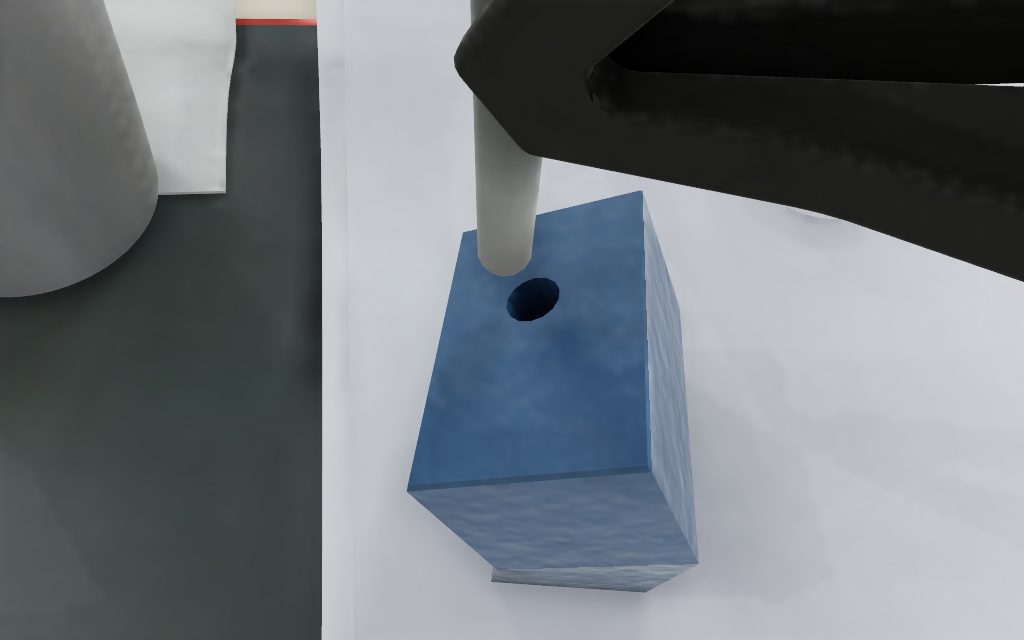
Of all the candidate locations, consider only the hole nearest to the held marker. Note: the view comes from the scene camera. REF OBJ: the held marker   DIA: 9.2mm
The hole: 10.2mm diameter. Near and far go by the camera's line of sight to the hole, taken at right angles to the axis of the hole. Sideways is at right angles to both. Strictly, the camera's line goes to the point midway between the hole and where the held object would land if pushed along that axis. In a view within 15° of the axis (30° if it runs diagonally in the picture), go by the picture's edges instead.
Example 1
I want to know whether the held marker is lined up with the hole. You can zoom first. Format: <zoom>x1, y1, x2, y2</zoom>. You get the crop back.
<zoom>370, 70, 700, 400</zoom>
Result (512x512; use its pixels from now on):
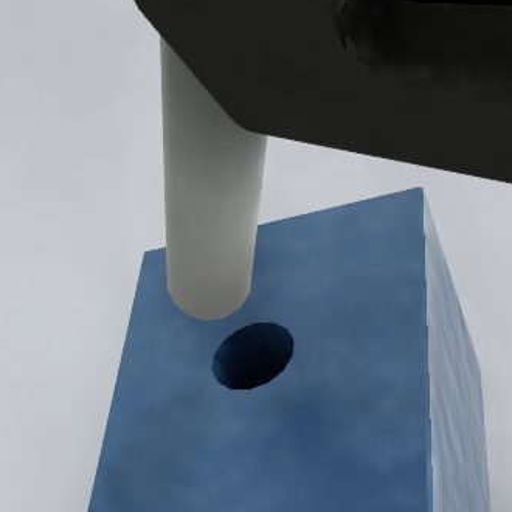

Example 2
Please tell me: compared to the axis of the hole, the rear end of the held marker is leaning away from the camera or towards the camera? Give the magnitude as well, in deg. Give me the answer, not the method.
Towards, 24.3 degrees

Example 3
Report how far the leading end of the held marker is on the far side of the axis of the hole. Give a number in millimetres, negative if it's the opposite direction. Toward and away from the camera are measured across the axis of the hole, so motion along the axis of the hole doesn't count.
2.6

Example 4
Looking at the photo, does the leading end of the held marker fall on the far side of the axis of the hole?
Yes

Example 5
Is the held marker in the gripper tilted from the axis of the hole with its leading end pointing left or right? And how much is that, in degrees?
Left, 15.9 degrees

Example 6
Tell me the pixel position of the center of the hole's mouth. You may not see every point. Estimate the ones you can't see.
[252, 355]

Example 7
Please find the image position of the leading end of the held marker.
[208, 286]

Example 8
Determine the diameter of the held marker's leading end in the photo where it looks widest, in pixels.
82 px

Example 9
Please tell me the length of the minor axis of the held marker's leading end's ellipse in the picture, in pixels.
71 px

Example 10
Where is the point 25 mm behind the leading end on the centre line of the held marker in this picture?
[215, 139]

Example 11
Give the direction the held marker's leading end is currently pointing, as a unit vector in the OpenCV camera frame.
[-0.03, 0.42, 0.91]

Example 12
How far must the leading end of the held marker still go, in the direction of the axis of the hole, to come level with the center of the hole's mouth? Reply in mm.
9.8 mm

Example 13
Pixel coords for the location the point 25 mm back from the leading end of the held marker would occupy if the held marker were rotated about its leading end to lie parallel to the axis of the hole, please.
[104, 103]

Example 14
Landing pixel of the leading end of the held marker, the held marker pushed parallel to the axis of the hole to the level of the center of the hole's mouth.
[241, 344]
